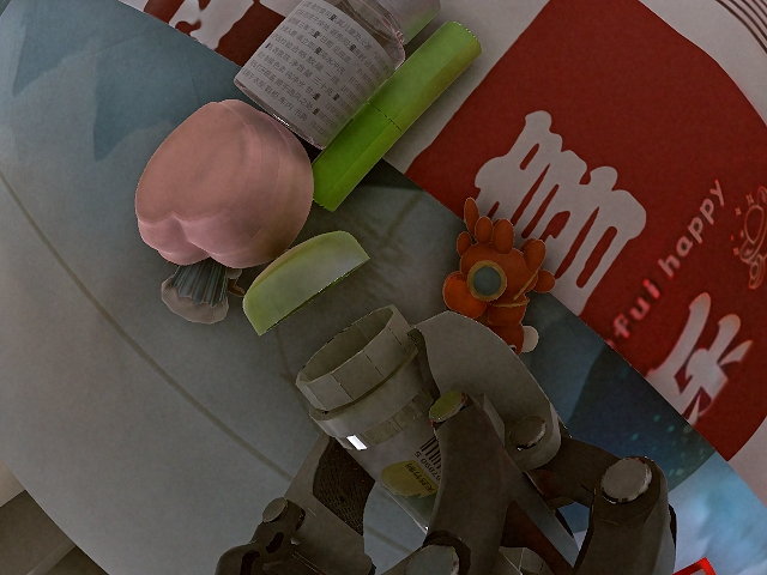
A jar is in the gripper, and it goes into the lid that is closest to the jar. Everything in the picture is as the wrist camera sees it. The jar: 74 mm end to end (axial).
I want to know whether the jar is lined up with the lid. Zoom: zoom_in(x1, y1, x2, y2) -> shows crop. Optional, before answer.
zoom_in(130, 200, 480, 550)
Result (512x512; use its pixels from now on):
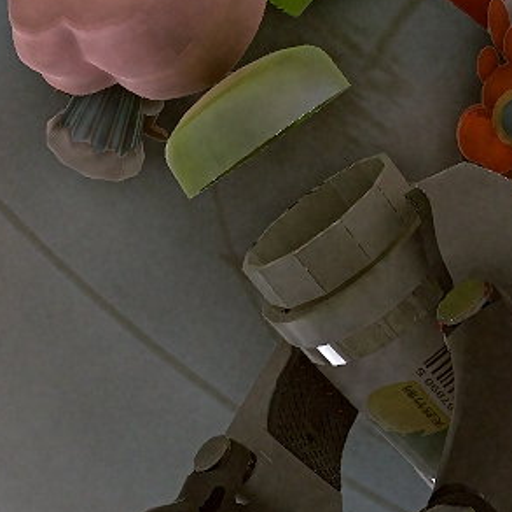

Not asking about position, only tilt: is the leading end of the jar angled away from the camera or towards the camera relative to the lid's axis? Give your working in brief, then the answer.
Leading end at [314, 210]
50 mm back along its center line: [448, 375]
If it were straight, that would be at [449, 390]
The difference has a component of 11.0 px away from the camera
At about 2.09 px/mm, that's 11.0 / 2.09 = 5.3 mm
Its rear end leans asin(5.3 / 50) = 6° that way, so its leading end points towards the camera
Final answer: towards

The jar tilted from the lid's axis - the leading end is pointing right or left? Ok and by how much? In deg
left, 2 degrees

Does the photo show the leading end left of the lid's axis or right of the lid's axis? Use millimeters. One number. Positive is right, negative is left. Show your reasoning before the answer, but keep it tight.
Leading end at [314, 210], lid at [269, 141]
Gap along the axis ≈ 16.4 mm
Pushed straight in, it lands at [266, 142]
Its miss has a component of 2.8 px left
Scale that way ≈ 4.79 px/mm
Offset = 2.8 / 4.79 = 0.6 mm
Final answer: -0.6
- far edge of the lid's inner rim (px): [270, 143]
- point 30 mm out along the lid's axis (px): [348, 252]
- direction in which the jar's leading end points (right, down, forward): [-0.58, -0.80, -0.17]
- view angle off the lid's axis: 89 degrees
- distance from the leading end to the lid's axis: 12.1 mm
